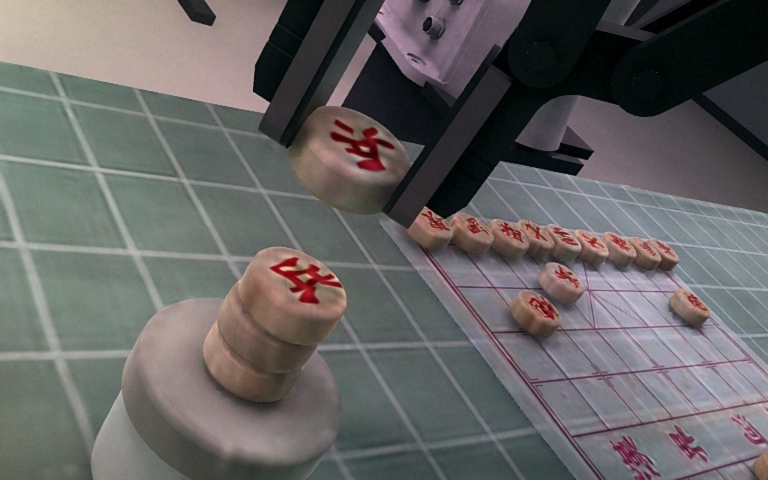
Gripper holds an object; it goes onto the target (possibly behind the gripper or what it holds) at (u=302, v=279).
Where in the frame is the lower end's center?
(339, 176)
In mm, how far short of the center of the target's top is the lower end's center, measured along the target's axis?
30.0 mm
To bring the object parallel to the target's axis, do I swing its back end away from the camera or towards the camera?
away
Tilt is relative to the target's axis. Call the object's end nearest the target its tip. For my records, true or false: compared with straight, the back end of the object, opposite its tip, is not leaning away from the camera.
True
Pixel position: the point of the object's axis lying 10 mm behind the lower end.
(360, 141)
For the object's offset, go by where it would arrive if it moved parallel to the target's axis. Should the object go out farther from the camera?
Yes
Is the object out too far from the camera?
No
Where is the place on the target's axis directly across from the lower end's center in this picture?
(363, 180)
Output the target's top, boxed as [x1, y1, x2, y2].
[254, 244, 348, 317]
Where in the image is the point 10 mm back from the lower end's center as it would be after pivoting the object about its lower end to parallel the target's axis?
(362, 139)
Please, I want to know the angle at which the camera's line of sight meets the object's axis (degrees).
57°
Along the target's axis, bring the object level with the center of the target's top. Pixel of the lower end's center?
(278, 277)
